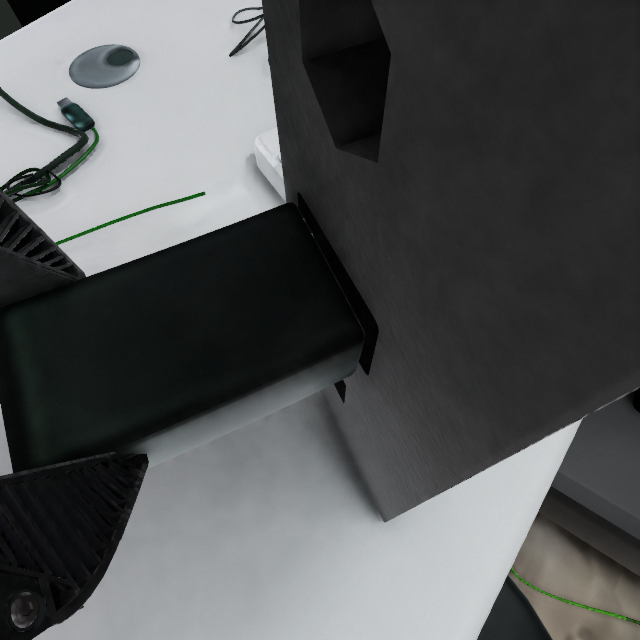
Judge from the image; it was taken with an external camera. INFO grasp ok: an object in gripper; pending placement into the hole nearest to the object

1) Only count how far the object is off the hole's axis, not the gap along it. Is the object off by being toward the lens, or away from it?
Away from the lens, 3.0 mm.
